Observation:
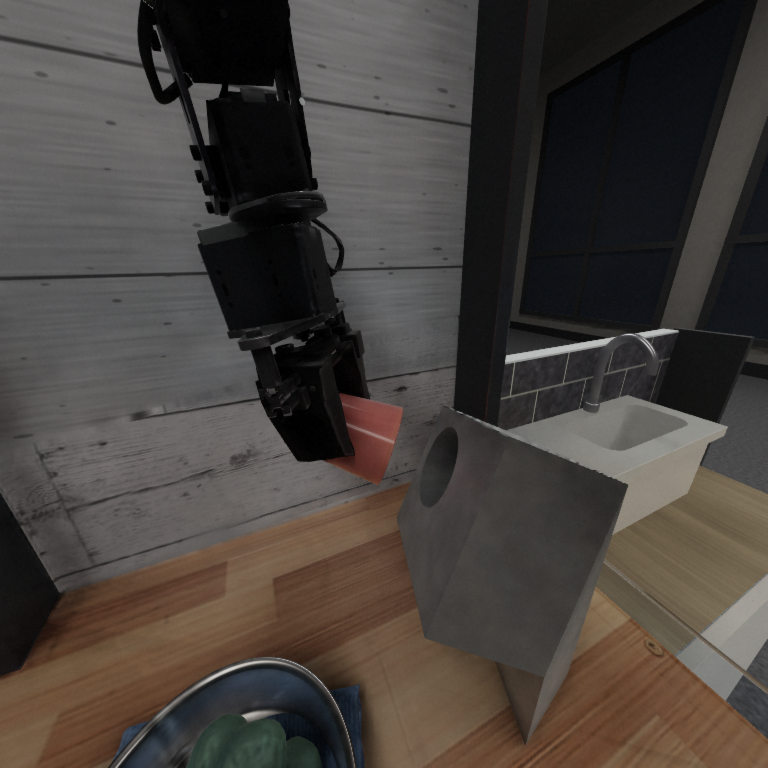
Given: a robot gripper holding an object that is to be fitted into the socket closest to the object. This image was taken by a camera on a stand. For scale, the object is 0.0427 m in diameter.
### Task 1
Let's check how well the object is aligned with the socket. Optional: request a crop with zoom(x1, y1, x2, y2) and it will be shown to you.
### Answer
zoom(350, 370, 510, 530)
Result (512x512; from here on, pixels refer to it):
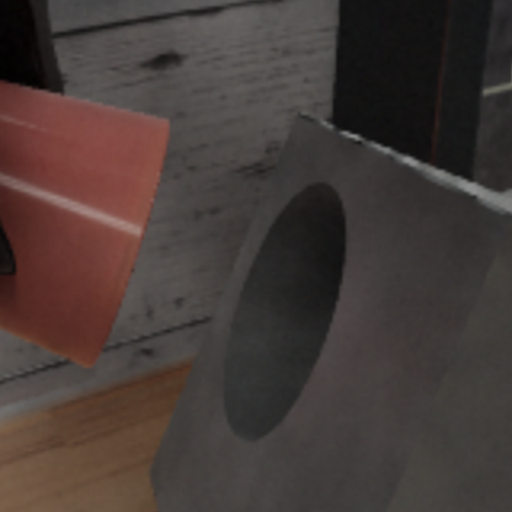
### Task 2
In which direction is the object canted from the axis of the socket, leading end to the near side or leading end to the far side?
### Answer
Near side
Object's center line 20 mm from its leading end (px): (16, 203)
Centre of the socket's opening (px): (279, 306)
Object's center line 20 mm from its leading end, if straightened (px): (18, 198)
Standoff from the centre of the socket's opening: 29.7 mm
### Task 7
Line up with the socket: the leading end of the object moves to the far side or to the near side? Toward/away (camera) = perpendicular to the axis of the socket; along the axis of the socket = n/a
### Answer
Far side
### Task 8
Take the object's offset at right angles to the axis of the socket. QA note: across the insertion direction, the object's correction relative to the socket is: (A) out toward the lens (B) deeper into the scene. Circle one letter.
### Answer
B
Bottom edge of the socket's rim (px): (236, 437)
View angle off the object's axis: 85°
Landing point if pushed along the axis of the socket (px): (289, 302)
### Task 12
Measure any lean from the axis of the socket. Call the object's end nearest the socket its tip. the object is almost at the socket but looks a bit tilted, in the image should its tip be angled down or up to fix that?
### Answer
its tip should be angled down.
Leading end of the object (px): (129, 240)
